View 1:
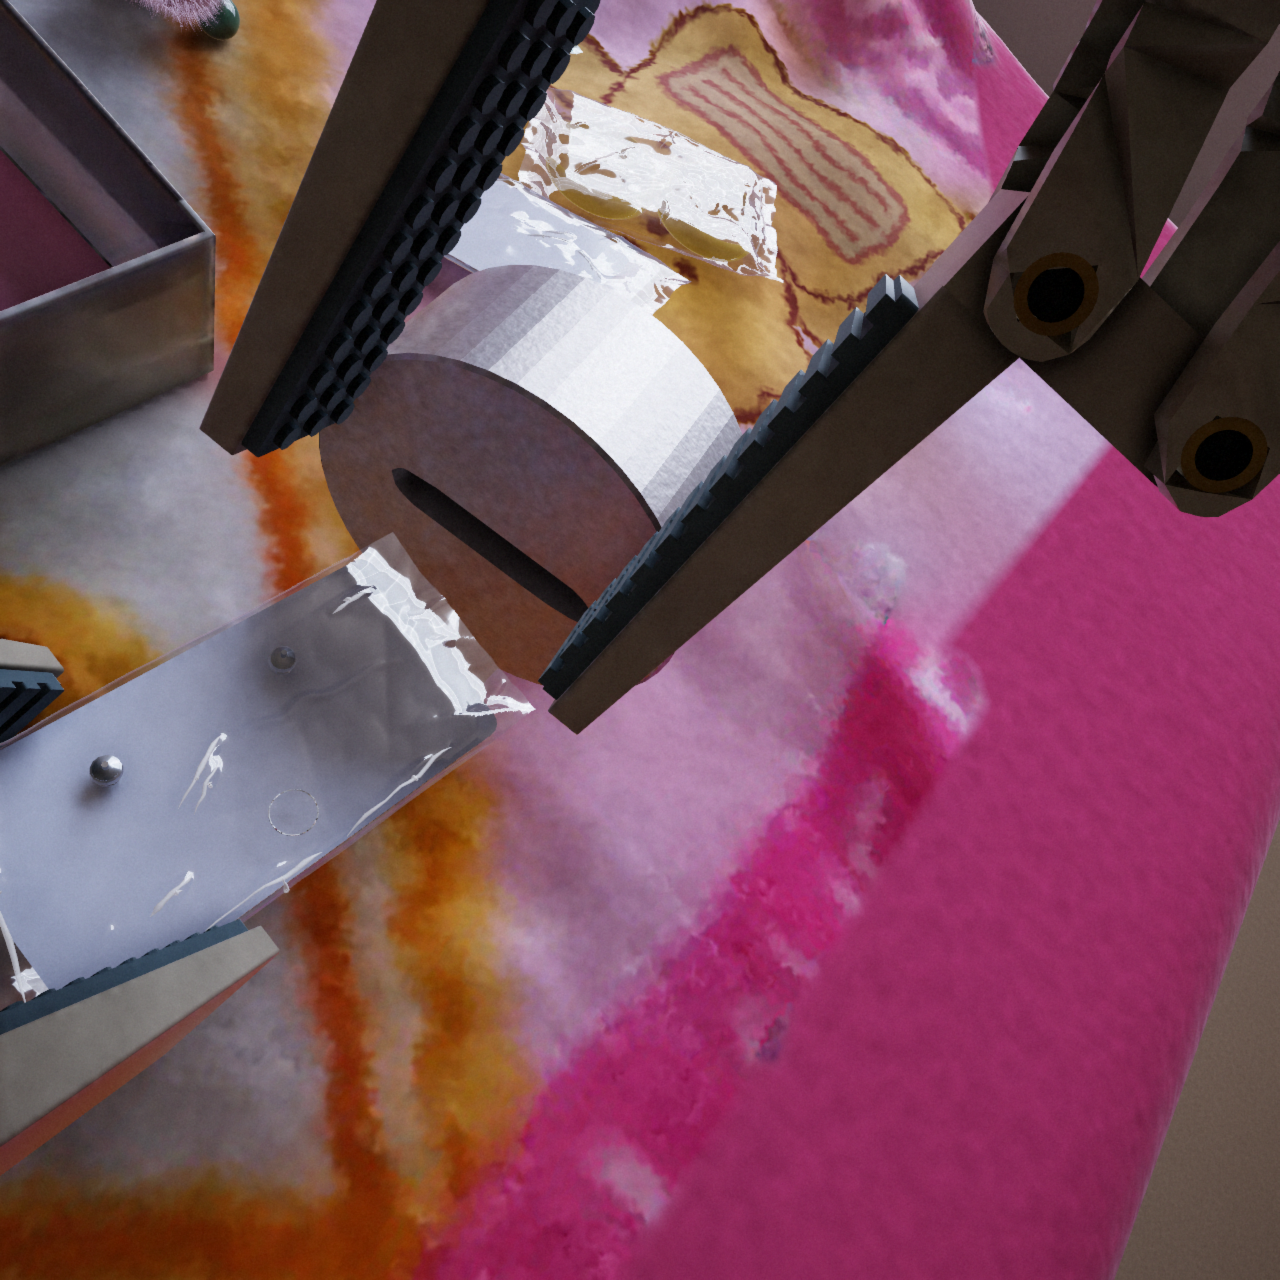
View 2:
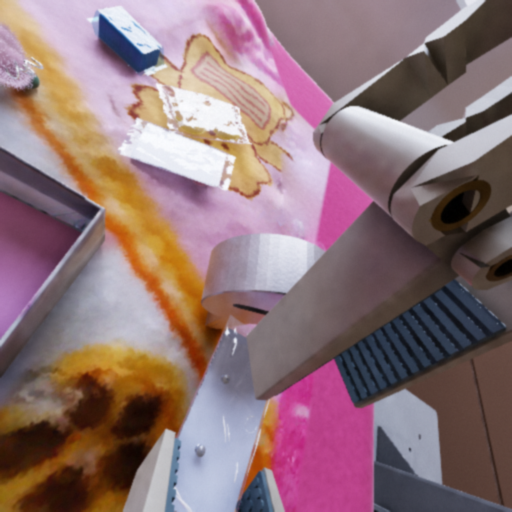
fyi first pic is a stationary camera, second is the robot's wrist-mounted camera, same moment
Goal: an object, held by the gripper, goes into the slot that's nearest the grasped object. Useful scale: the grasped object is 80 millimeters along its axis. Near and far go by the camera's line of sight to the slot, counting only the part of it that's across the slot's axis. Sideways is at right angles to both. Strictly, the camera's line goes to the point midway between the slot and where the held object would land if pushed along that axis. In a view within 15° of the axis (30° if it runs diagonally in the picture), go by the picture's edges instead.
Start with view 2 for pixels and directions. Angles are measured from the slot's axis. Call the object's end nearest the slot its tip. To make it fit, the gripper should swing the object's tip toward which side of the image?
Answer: Left
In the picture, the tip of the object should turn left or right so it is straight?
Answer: left
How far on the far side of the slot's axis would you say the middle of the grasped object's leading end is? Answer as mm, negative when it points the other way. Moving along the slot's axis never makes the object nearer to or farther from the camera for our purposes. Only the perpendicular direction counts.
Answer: 10.6
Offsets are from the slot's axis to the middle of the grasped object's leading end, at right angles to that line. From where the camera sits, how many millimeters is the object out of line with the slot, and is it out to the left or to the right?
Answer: 3.4 mm, to the left
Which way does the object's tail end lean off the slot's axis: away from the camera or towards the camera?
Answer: towards
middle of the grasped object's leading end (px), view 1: (463, 620)
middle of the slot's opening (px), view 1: (492, 547)
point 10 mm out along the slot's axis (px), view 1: (457, 587)
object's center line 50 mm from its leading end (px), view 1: (178, 795)
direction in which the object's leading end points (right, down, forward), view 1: [0.67, -0.49, 0.56]
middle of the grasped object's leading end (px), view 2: (258, 331)
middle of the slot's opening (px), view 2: (265, 312)
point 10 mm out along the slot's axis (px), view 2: (264, 332)
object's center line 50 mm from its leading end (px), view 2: (218, 439)
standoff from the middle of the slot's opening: 7.8 mm
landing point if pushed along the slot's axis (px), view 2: (259, 316)
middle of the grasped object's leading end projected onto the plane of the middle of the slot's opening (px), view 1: (489, 589)
